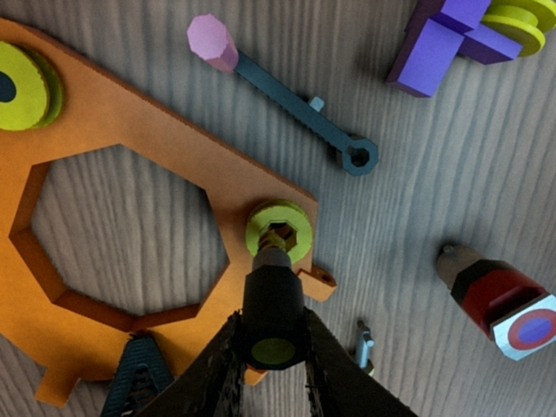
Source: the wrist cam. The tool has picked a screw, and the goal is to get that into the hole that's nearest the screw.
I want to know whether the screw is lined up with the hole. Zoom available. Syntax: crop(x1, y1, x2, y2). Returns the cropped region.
crop(180, 170, 340, 330)
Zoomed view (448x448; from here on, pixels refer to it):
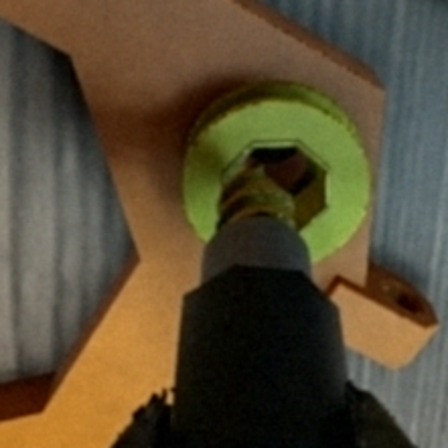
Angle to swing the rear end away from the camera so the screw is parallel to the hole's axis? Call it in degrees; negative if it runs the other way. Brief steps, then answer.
If it were straight, the screw would be seen about 27° from end-on
It's seen about 38° from end-on
Its rear end leans 38 - 27 = 11° away from the camera, so its leading end points towards the camera
So: -11
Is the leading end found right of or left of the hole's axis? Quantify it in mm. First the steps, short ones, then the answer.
Leading end at (254, 193), hole at (276, 190)
Gap along the axis ≈ 12.0 mm
Pushed straight in, it lands at (253, 162)
Its miss has a component of 20.8 px left
Scale that way ≈ 5.63 px/mm
Offset = 20.8 / 5.63 = 3.7 mm
So: 3.7 mm left
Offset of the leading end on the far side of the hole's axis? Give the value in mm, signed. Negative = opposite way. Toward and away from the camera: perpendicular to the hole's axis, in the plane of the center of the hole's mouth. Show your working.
Leading end at (254, 193), hole at (276, 190)
Gap along the axis ≈ 12.0 mm
Pushed straight in, it lands at (253, 162)
Its miss has a component of 30.0 px towards the camera
Scale that way ≈ 5.07 px/mm
Offset = 30.0 / 5.07 = 5.9 mm
So: -5.9
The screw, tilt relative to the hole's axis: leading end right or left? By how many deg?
1° right
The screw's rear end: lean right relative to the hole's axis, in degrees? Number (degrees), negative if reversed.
-1
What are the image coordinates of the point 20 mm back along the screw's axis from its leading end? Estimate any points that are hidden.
(256, 281)
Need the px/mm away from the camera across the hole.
5.0
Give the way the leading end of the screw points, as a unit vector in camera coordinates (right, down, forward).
[-0.03, -0.52, 0.85]
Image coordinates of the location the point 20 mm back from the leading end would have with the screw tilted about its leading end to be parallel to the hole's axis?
(258, 260)
